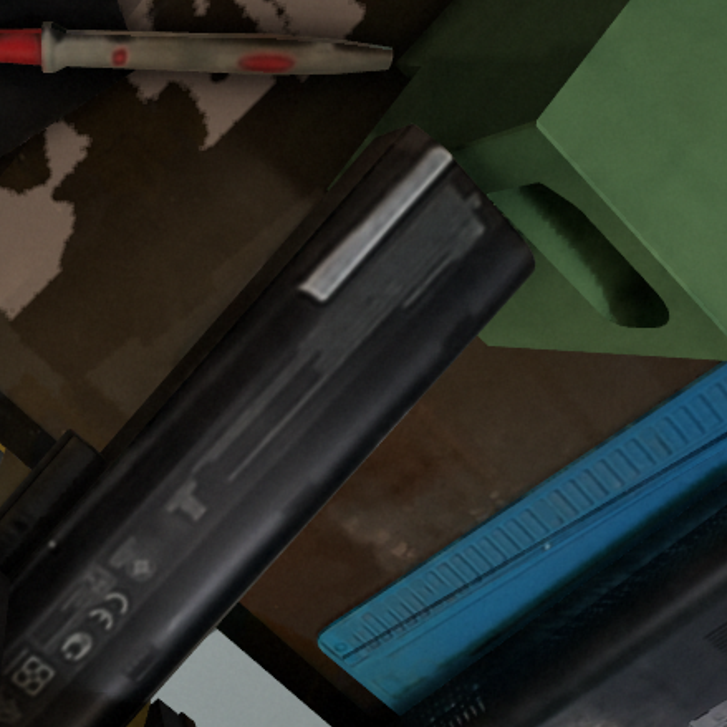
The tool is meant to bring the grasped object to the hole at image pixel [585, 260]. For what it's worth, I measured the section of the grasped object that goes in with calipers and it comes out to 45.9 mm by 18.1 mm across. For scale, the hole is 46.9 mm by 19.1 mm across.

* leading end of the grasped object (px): (464, 202)
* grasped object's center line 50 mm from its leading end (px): (312, 373)
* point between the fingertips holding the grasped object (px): (56, 663)
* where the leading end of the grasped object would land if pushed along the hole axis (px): (474, 189)
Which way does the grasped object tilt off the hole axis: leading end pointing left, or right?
right
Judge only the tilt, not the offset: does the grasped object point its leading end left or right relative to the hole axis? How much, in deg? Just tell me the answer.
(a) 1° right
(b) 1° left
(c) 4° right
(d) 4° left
c
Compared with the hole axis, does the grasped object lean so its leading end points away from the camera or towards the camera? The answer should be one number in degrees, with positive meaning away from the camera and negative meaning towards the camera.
-1
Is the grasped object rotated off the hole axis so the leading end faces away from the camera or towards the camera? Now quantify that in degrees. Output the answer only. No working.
towards, 1°
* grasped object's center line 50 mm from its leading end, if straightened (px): (324, 381)
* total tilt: 4°
